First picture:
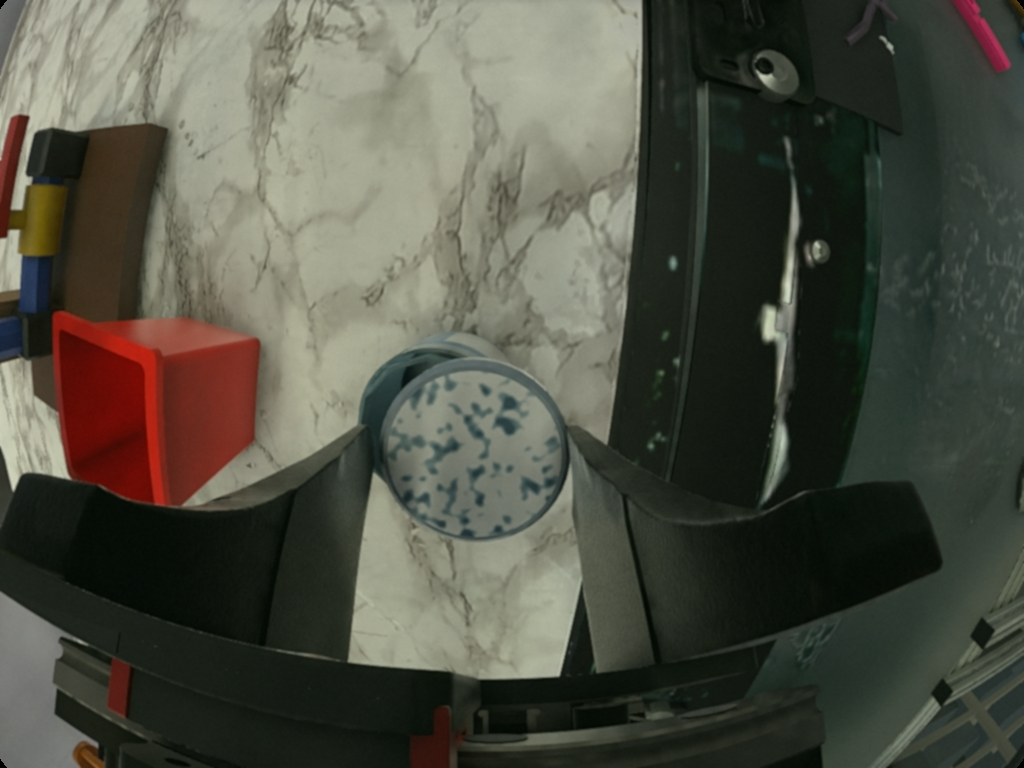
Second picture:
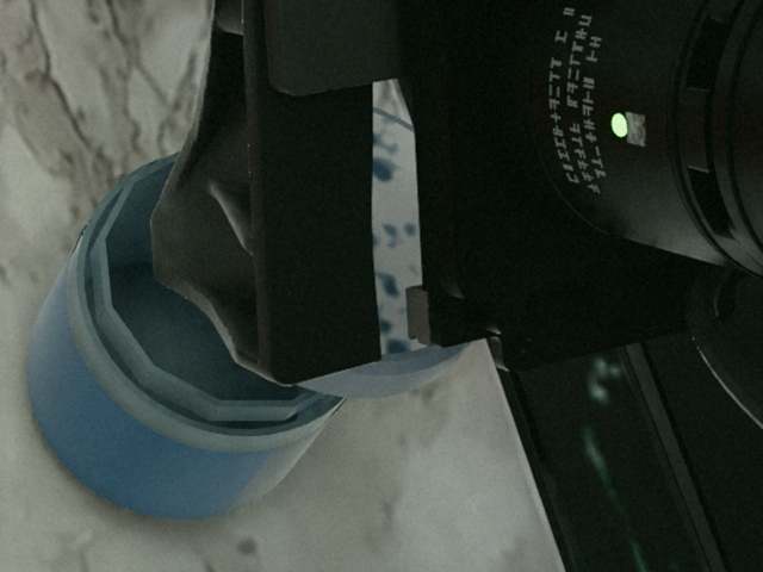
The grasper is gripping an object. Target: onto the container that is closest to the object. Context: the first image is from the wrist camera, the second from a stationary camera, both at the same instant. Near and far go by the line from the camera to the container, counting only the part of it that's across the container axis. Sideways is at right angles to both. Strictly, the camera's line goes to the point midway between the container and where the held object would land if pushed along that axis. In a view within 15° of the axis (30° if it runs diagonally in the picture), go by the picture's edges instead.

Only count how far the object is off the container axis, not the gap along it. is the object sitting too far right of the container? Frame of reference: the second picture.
yes
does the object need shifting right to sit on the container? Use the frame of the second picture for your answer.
no
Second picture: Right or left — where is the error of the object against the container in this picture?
Right
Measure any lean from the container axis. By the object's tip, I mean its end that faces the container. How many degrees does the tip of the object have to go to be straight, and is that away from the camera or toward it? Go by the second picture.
8°, away from the camera
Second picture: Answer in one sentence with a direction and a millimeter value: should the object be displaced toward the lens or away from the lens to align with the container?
It should be displaced 13 mm toward the lens.
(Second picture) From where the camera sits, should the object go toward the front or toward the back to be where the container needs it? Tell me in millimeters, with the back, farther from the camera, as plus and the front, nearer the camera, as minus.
-13 mm
